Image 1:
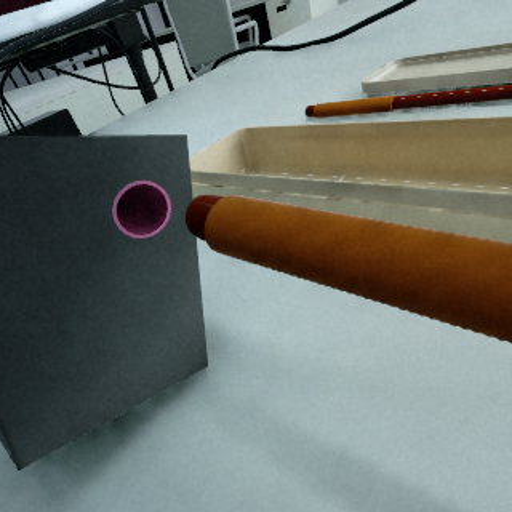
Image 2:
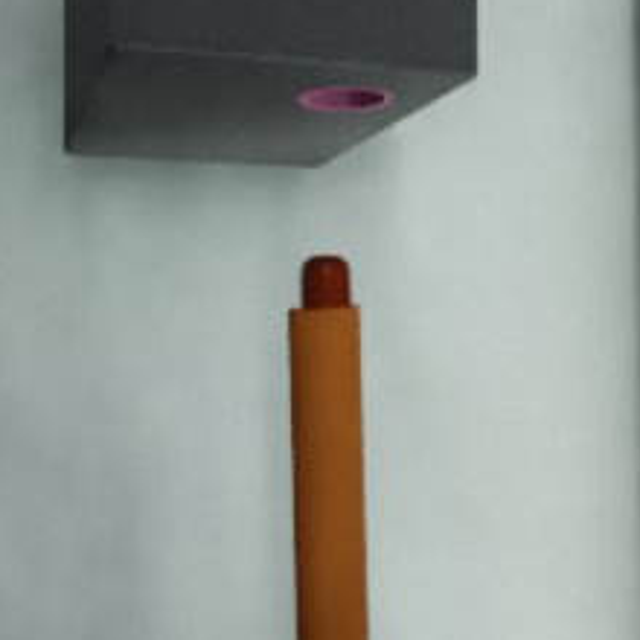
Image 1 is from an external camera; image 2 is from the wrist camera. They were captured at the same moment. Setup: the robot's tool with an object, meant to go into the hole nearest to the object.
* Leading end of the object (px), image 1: [196, 215]
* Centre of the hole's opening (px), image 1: [143, 210]
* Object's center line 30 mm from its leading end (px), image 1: [368, 257]
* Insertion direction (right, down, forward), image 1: [-0.73, -0.29, 0.61]
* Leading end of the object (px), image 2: [324, 255]
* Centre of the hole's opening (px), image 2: [344, 99]
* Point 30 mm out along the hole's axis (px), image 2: [347, 302]
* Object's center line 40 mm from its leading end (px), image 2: [329, 536]
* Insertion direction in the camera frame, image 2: [-0.01, -1.00, 0.06]
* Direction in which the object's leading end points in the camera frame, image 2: [-0.02, -1.00, 0.00]
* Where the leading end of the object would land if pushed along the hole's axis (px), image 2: [322, 93]
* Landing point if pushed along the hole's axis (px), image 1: [122, 201]

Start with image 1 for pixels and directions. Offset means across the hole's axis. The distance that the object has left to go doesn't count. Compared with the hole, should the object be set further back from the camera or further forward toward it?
Further back

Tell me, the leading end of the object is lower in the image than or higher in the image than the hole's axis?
Higher

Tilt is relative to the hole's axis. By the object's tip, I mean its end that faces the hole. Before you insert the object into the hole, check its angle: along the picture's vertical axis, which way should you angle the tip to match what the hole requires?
Down

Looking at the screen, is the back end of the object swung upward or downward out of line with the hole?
downward

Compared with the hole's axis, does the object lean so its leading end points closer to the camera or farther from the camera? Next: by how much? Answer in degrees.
Closer, 2.2°
